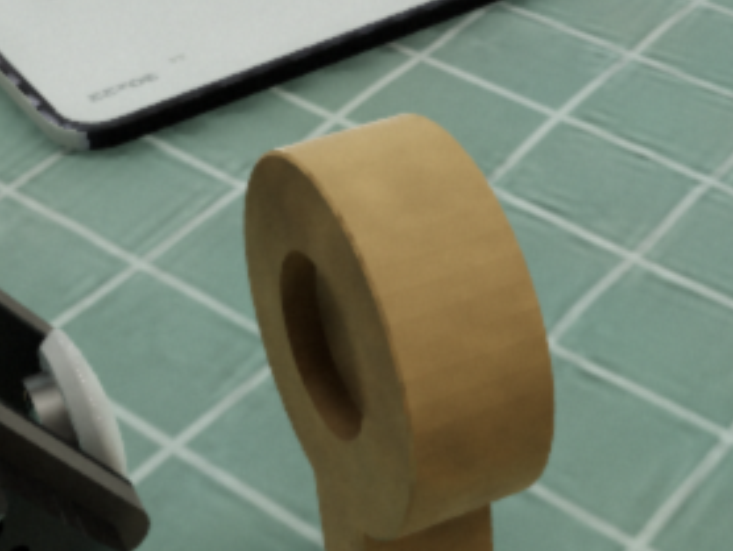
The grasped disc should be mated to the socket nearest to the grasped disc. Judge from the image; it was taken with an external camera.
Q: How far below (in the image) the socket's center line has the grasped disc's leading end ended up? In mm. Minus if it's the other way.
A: -0.2
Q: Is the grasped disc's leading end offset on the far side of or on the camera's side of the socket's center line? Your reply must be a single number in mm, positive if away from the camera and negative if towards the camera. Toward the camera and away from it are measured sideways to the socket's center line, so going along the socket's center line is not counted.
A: -4.0
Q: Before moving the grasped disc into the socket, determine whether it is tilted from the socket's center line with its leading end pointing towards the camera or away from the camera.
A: towards
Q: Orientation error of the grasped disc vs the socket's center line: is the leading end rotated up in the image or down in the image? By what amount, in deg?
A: up, 4.2°
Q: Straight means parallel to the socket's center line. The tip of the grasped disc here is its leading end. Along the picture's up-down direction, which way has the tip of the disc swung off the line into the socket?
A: Upward
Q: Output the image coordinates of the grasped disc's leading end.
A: (111, 412)
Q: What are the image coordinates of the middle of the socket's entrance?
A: (319, 345)
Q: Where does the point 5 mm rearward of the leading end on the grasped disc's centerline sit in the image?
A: (80, 425)
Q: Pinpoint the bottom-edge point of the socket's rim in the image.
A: (350, 441)
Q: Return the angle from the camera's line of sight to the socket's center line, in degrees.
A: 72.4°
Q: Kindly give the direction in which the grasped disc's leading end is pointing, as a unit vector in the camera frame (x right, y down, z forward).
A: [0.89, -0.32, 0.31]
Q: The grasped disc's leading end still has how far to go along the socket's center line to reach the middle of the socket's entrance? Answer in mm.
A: 35.7 mm
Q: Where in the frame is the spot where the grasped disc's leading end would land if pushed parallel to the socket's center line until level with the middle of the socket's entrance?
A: (326, 342)
